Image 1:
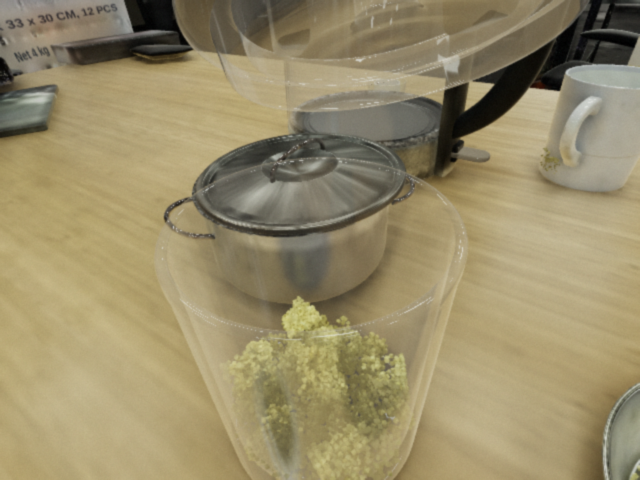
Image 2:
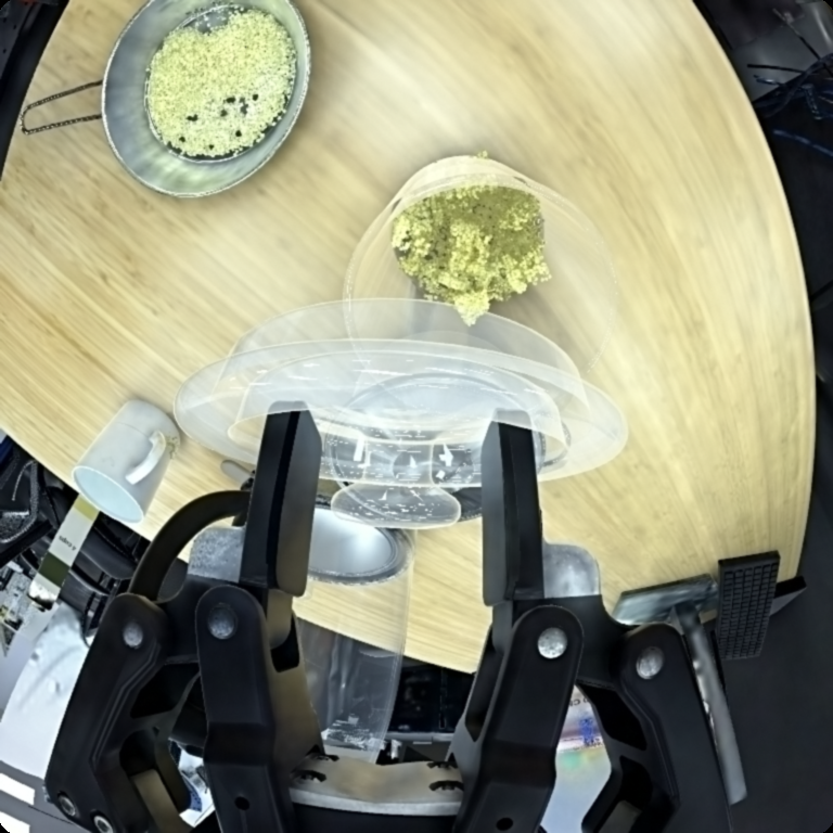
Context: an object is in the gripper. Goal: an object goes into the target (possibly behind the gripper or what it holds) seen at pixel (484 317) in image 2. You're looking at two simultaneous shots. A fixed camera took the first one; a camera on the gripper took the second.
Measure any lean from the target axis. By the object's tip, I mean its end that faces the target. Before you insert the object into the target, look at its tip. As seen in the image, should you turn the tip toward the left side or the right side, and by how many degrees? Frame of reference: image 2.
The left side, 2 degrees
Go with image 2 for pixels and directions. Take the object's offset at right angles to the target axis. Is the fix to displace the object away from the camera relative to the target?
Yes
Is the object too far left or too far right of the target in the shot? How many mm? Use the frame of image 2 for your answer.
Left, 21 mm
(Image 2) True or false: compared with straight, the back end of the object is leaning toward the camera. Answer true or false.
false
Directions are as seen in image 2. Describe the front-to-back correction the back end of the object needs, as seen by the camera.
Leaning toward the camera
